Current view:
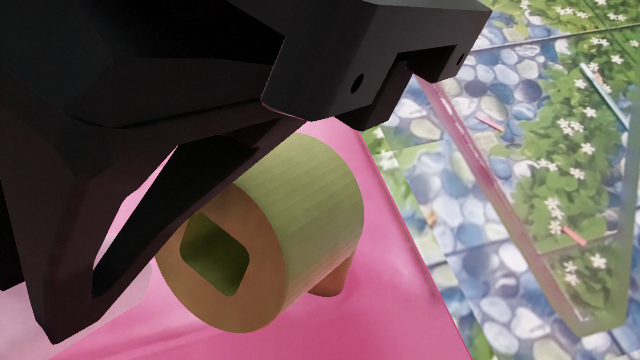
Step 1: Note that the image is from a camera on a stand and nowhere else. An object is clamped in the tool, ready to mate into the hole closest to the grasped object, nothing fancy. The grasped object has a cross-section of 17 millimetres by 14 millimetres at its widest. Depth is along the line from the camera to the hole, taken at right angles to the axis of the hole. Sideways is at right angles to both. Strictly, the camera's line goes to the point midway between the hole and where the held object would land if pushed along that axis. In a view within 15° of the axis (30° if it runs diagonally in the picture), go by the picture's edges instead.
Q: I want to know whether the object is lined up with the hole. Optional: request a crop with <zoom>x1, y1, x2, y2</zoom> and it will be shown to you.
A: <zoom>0, 20, 340, 360</zoom>
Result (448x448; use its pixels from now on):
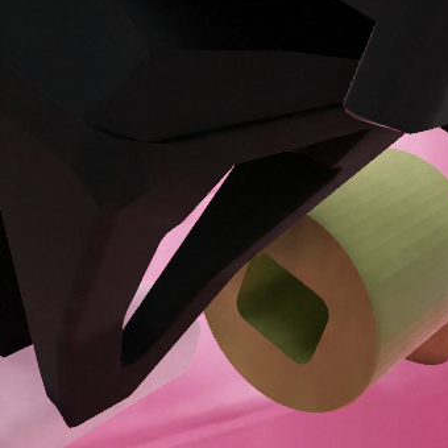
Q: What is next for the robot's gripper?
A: Roll the object 2° clockwise, as seen from its rear end. Move the object 8.4 mm down in the image and 13.6 mm closer to the camera. Then guide it straight in.
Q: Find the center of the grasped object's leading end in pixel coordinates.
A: (172, 323)
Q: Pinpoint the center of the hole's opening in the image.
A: (280, 309)
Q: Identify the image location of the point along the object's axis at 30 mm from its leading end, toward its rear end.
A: (41, 393)
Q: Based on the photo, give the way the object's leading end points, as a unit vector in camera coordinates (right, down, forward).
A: [0.48, -0.28, 0.83]
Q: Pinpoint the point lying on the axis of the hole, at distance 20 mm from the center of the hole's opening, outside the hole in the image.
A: (211, 350)
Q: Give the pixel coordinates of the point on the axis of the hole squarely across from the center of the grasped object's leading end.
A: (230, 339)
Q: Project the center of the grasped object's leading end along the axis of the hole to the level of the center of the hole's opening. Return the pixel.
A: (224, 295)
